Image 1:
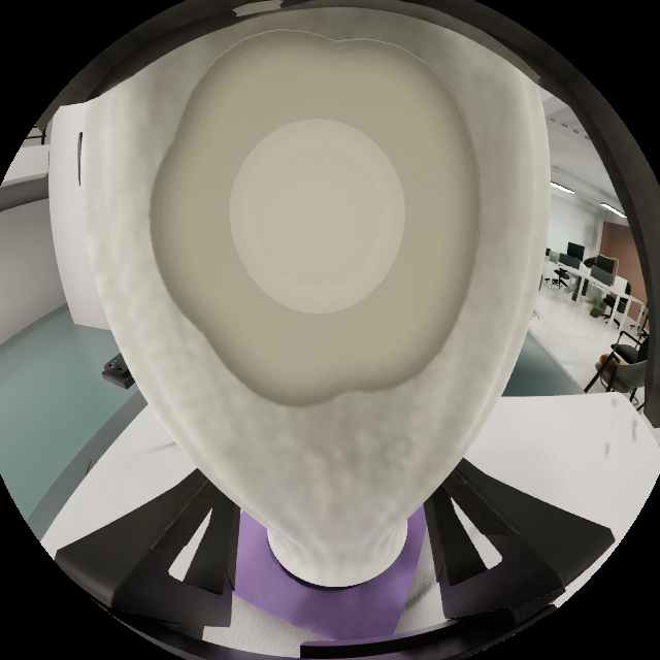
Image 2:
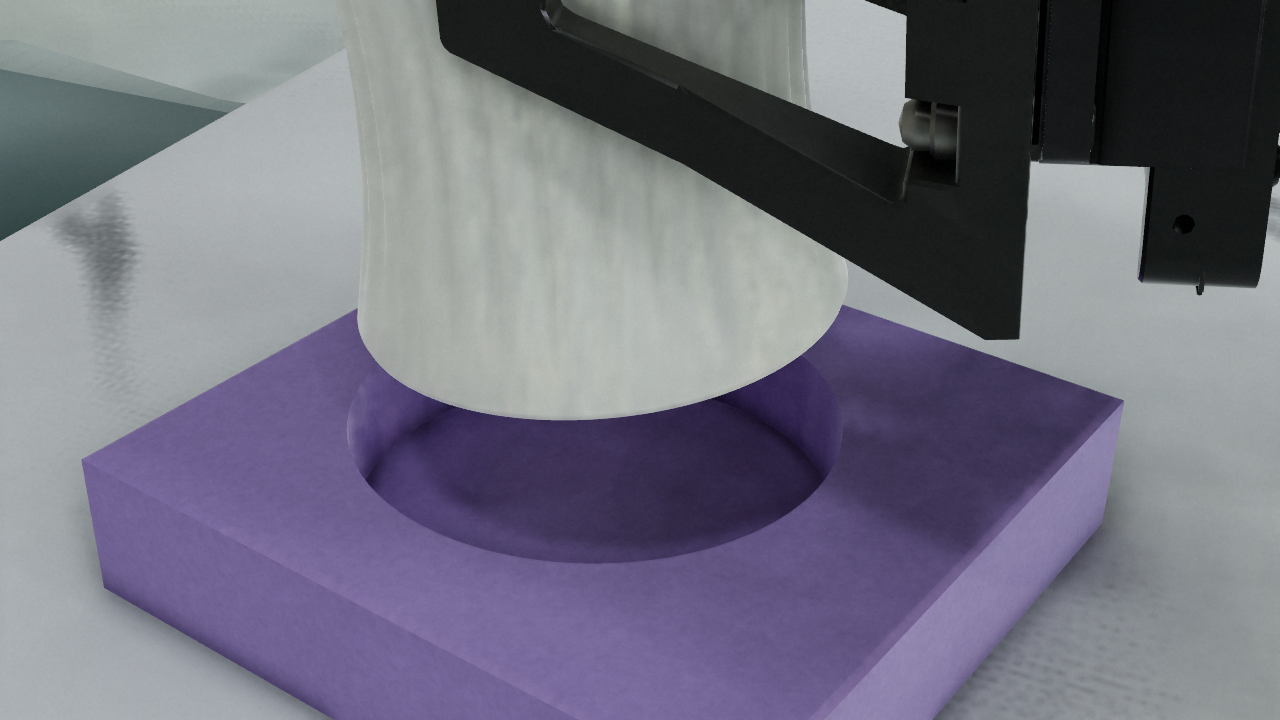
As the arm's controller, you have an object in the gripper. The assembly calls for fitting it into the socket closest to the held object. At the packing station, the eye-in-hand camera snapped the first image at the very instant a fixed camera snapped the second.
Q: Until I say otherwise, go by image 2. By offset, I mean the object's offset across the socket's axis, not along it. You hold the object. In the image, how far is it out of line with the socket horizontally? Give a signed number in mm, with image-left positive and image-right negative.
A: -1 mm
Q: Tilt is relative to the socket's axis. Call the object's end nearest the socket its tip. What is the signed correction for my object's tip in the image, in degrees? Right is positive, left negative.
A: -5°
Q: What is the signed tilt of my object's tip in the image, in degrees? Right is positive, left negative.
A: 5°
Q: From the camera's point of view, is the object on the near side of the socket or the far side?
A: The far side.
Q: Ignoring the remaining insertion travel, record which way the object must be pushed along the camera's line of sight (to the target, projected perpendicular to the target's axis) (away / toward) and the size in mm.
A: Toward, 4 mm
